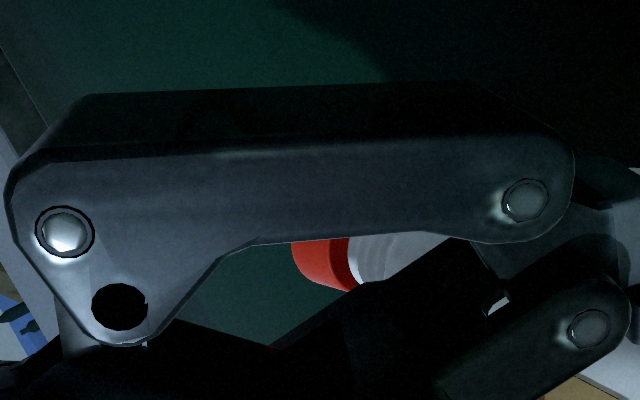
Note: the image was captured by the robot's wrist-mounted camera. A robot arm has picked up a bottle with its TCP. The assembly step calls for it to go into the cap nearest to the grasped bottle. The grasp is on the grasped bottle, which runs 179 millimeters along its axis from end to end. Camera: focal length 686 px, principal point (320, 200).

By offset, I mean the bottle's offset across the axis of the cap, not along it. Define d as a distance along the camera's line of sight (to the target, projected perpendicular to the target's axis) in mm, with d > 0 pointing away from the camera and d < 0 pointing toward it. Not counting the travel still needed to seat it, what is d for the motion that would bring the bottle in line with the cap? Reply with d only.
9

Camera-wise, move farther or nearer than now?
Farther

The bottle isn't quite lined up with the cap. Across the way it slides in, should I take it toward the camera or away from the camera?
away

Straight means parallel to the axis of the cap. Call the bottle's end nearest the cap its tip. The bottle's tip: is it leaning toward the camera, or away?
away

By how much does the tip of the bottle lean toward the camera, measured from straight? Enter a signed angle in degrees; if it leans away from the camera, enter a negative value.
-4°

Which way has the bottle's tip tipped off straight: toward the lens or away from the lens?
Away from the lens, by 4°.

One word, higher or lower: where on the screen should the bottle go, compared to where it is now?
lower

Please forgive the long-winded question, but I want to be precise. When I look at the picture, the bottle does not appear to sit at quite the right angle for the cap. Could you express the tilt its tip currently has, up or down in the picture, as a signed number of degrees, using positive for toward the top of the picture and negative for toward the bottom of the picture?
+8°

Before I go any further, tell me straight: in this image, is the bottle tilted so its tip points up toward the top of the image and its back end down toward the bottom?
Yes

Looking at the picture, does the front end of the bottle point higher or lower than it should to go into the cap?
higher
